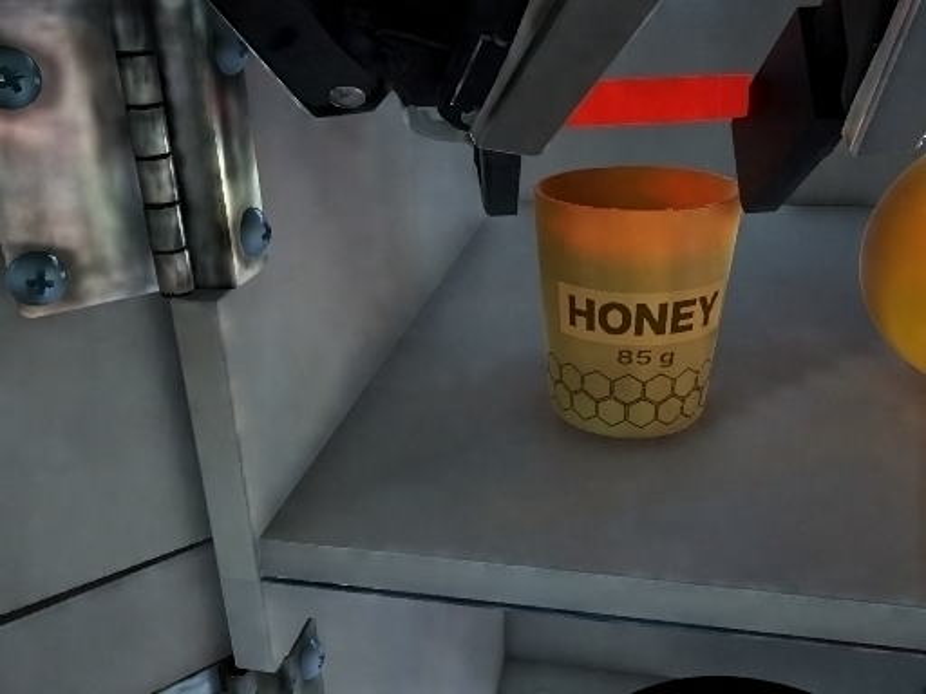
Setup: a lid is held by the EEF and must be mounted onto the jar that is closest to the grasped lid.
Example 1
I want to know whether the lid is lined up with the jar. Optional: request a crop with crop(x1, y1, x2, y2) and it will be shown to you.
crop(396, 0, 926, 530)
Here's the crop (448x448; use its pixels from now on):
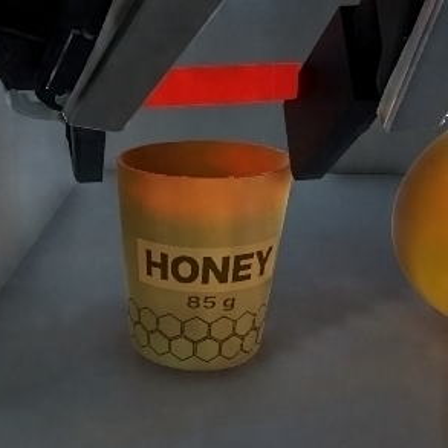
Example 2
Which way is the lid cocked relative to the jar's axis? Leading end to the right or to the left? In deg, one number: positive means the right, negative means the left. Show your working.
Leading end at (190, 101)
10 mm back along its center line: (190, 58)
If it were straight, that would be at (192, 58)
The difference has a component of 1.4 px to the left
At about 4.27 px/mm, that's 1.4 / 4.27 = 0.3 mm
Its back end leans asin(0.3 / 10) = 2° that way, so its leading end points to the right
=> 2
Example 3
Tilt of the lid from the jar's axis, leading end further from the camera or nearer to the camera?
Nearer
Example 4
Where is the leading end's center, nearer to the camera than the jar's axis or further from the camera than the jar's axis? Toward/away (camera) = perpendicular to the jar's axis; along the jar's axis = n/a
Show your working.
Leading end at (190, 101), jar at (203, 157)
Gap along the axis ≈ 14.7 mm
Pushed straight on, it lands at (187, 161)
Its miss has a component of 4.9 px nearer to the camera
Scale that way ≈ 0.87 px/mm
Offset = 4.9 / 0.87 = 5.6 mm
=> Nearer
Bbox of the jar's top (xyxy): [115, 140, 295, 178]
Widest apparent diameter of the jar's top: 180 px
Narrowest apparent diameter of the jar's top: 39 px
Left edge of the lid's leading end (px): (87, 105)
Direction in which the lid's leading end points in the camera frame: [0.04, 0.96, 0.29]
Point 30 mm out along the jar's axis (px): (209, 33)
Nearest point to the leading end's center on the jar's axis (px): (206, 98)
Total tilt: 7°
